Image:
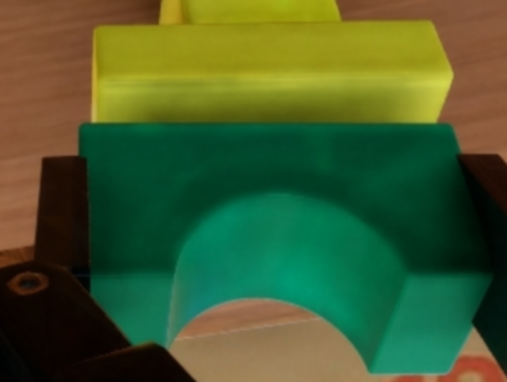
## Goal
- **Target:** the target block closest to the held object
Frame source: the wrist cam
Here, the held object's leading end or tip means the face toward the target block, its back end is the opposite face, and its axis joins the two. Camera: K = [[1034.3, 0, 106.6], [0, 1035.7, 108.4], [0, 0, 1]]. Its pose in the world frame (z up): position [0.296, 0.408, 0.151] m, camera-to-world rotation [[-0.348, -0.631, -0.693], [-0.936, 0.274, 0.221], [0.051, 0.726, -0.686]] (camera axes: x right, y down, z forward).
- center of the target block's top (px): (266,136)
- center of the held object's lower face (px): (255,177)
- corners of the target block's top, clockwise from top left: (95,80), (459,74), (416,185), (93,193)
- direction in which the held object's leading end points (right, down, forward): [-0.02, -0.73, 0.69]
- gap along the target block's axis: 8.3 mm
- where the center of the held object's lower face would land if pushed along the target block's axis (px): (248,141)
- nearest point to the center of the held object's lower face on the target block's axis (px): (274,172)
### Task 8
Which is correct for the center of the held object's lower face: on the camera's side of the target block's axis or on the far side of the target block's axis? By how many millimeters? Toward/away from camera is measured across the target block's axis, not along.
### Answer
0.3 mm to the far side
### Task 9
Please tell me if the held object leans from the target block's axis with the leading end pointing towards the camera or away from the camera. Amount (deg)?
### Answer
0.5° away
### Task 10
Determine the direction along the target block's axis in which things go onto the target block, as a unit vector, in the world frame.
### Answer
[0.00, 0.00, -1.00]
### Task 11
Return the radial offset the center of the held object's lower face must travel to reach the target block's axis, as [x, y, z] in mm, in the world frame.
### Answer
[-0.1, -3.4, 0.0]
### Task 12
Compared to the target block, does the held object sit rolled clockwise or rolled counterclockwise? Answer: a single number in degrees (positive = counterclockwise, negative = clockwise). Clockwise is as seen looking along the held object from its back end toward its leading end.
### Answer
0.2
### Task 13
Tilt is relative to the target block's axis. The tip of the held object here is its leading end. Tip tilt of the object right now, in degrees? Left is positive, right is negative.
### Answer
-1.8°
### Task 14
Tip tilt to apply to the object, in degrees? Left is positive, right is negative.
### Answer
+1.8°
